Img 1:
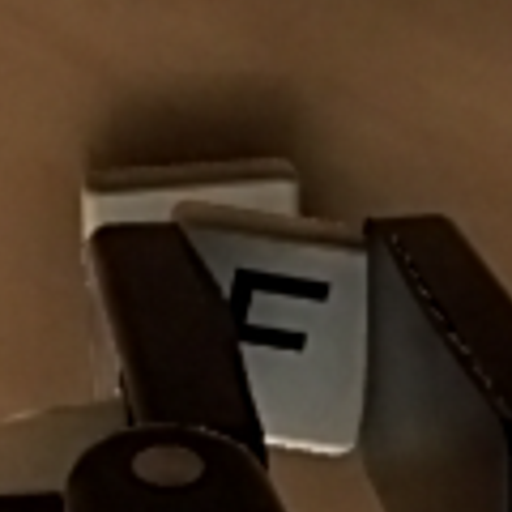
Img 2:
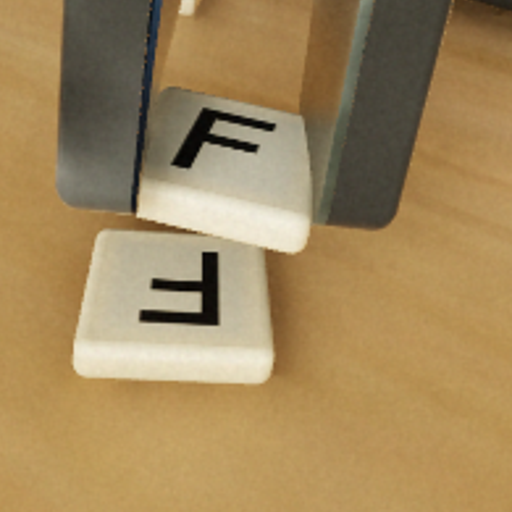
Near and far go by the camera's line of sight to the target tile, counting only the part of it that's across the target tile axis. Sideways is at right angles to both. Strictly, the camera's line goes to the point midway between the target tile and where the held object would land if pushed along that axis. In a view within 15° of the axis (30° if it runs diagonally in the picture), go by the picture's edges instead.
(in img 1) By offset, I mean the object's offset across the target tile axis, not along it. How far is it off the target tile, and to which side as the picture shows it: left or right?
3.6 mm to the right
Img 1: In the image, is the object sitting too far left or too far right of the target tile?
Right
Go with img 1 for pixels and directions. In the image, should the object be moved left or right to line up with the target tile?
Left
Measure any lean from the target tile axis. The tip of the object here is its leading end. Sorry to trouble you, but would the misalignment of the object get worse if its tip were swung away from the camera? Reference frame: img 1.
No
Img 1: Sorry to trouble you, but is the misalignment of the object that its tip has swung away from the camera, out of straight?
No
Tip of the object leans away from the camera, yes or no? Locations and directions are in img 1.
No
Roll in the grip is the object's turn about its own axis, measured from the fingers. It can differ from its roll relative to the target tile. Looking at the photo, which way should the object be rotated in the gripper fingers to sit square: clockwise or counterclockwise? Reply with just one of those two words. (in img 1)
counterclockwise
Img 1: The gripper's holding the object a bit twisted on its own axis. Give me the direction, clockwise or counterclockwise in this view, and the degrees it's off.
Clockwise, 12°
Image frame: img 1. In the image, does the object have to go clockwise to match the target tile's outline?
No.
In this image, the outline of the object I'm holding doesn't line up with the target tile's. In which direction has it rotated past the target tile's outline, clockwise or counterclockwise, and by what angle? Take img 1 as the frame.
Clockwise, 15°.
